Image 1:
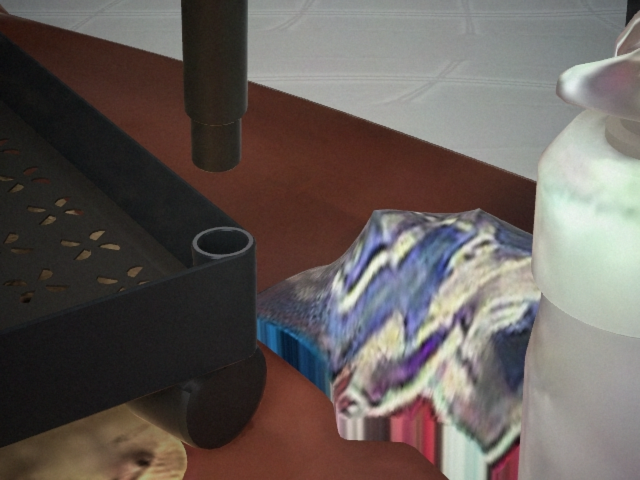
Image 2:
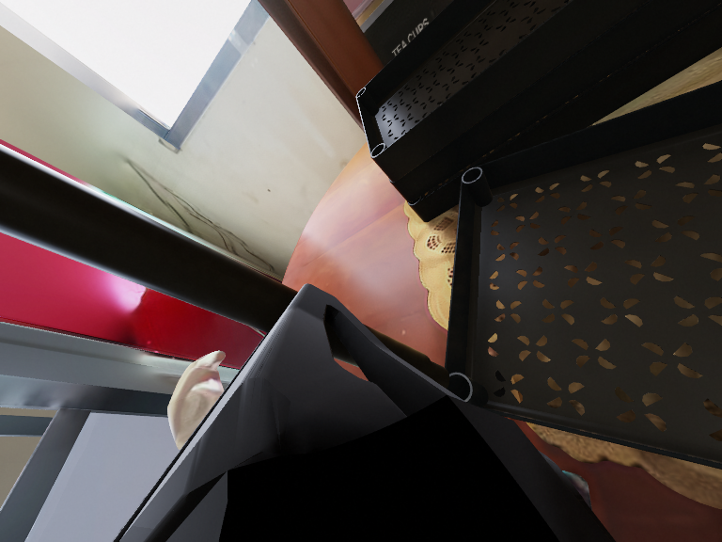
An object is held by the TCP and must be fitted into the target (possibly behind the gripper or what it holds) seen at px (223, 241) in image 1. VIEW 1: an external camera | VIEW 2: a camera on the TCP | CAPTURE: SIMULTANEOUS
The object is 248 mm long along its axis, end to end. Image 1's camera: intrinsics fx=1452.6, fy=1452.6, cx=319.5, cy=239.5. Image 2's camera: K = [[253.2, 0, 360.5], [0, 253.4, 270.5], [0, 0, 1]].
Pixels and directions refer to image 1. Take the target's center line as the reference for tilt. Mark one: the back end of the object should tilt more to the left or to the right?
left
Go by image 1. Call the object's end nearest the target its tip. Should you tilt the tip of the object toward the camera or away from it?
toward
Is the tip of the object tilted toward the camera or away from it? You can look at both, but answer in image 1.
away
